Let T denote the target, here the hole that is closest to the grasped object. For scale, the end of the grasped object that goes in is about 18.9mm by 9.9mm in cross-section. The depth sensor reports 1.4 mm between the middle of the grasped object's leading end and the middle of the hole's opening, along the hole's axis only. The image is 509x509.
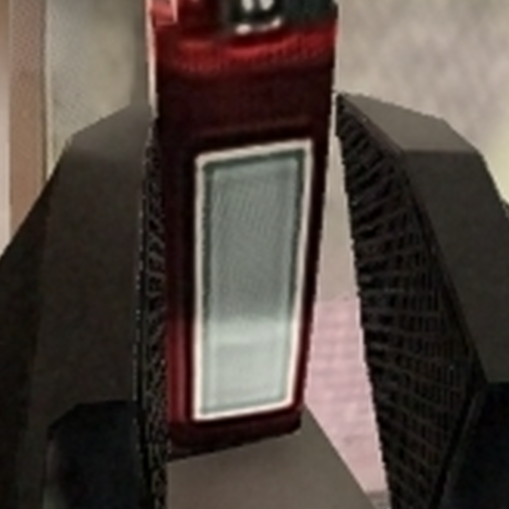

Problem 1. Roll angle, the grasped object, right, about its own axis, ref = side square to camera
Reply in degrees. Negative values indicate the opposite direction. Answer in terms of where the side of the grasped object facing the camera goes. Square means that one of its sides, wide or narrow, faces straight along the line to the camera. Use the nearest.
+10

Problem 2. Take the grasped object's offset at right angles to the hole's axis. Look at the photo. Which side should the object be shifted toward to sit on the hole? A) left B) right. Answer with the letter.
A

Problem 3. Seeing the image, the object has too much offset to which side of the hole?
The right

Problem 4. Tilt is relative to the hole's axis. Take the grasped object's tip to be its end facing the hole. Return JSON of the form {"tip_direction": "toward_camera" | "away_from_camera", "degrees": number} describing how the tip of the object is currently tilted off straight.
{"tip_direction": "away_from_camera", "degrees": 12}

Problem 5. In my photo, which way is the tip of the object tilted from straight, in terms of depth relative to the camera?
Away from the camera

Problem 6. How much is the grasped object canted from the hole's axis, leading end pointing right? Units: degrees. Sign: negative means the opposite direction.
-2

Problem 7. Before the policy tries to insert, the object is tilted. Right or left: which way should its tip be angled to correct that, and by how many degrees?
Right, 2 degrees

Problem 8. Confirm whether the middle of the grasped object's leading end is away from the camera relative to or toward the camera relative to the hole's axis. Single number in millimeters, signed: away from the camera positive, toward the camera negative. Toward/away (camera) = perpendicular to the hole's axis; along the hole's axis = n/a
0
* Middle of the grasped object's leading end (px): (230, 423)
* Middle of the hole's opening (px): (211, 429)
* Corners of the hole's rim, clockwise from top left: (138, 422), (263, 396), (286, 435), (154, 465)
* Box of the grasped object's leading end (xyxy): [162, 390, 301, 457]
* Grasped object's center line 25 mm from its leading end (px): (232, 299)
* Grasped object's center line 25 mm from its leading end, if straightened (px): (224, 275)
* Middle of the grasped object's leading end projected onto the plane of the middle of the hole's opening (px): (230, 430)
